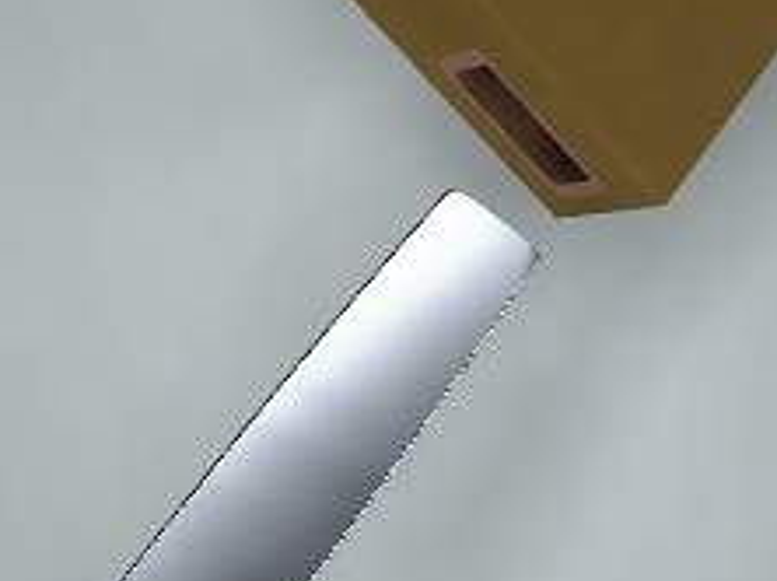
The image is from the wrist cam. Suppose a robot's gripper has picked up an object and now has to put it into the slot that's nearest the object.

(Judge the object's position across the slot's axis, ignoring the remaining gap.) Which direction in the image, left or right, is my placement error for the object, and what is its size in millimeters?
Right, 3 mm

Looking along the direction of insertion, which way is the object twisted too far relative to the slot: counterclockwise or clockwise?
counterclockwise

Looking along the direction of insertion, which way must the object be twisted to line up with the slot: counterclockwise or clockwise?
clockwise

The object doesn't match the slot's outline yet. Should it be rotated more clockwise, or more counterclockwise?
It should be rotated more clockwise.

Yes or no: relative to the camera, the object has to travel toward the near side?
No
